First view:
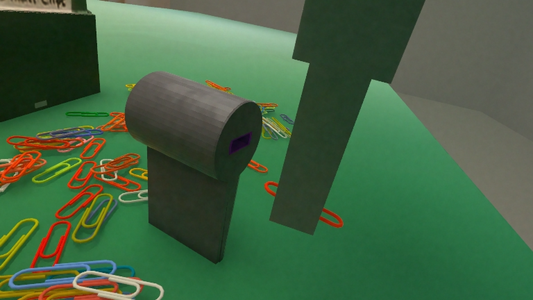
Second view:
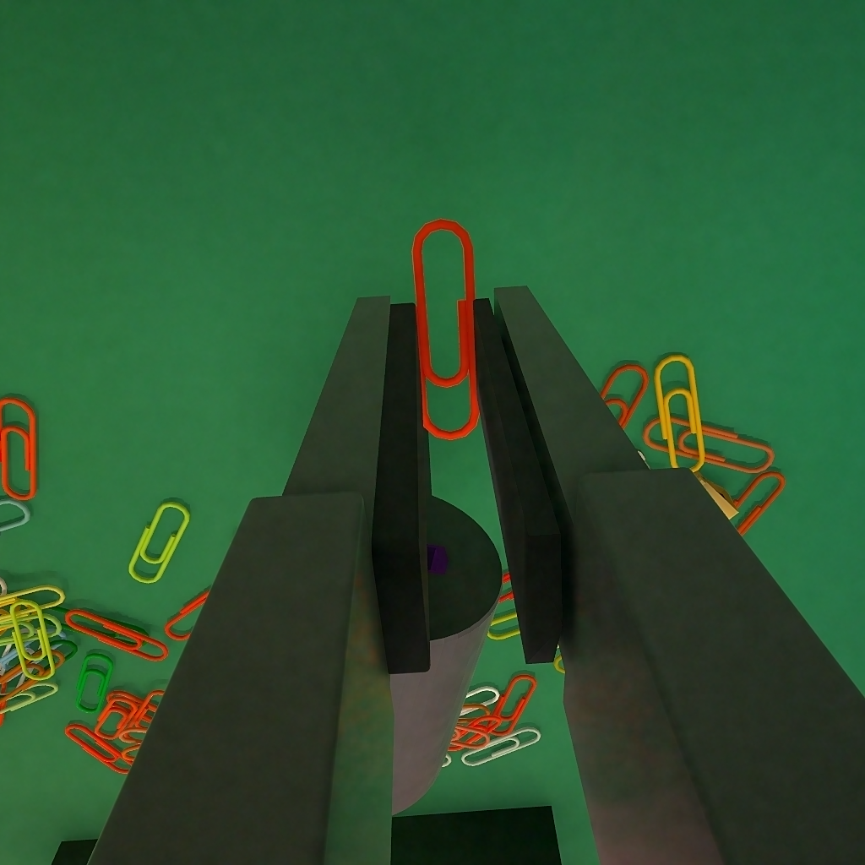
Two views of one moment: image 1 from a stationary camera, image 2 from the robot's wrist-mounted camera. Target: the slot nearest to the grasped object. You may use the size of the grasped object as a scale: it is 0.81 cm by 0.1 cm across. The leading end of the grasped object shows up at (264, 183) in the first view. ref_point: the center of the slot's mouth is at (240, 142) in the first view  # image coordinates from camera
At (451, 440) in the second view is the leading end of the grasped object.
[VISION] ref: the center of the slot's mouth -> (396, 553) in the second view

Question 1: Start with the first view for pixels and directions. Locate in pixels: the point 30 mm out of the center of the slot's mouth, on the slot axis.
(323, 176)
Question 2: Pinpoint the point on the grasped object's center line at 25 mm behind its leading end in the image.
(335, 219)
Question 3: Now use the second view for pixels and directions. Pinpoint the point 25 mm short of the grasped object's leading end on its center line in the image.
(438, 242)
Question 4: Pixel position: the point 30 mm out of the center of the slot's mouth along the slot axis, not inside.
(439, 348)
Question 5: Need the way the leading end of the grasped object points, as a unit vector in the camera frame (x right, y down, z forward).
[0.07, 0.93, 0.35]
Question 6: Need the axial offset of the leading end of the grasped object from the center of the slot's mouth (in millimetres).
13.6 mm
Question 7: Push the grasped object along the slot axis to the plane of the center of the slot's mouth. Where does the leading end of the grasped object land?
(432, 518)
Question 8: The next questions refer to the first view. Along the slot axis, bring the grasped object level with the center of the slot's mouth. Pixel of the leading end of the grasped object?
(229, 168)
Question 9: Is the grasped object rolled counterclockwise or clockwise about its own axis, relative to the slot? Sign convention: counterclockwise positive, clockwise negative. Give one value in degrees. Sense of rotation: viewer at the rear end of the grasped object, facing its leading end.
-6.4
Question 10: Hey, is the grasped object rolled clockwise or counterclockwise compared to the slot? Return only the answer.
clockwise
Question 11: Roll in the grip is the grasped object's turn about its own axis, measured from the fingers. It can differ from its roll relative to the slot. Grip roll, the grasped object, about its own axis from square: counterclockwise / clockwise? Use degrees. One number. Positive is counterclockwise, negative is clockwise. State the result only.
-7.2
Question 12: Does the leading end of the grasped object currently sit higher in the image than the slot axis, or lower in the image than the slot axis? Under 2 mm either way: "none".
lower
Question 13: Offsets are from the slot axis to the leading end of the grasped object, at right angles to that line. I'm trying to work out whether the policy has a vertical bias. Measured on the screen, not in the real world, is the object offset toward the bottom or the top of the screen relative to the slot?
Bottom
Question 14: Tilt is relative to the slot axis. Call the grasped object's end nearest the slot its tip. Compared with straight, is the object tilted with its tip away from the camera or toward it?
It's tilted with its tip toward the camera.
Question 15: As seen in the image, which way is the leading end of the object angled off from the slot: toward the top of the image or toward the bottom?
top
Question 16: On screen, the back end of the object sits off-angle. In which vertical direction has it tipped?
Down
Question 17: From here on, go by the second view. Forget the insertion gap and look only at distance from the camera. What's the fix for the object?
Move it toward the camera.
